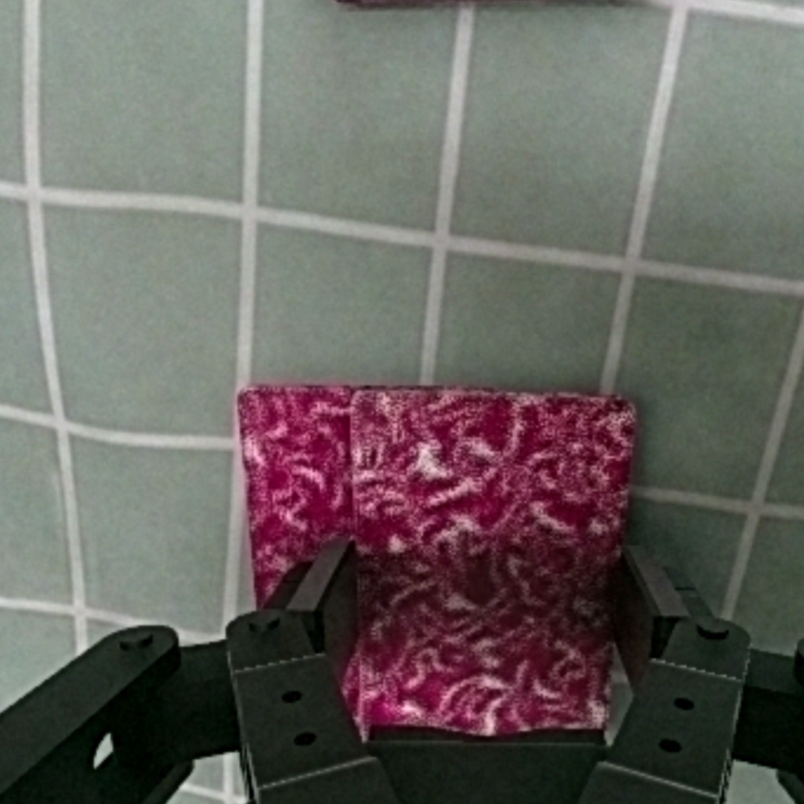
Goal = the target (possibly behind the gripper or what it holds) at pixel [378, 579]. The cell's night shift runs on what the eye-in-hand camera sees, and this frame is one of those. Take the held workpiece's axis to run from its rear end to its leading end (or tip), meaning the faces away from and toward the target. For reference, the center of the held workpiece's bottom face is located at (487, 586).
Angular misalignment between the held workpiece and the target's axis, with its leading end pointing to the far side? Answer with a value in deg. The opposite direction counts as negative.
1
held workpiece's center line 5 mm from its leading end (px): (486, 596)
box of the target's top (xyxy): [236, 385, 508, 742]
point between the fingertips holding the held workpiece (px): (487, 586)
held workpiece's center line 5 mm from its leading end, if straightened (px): (486, 596)
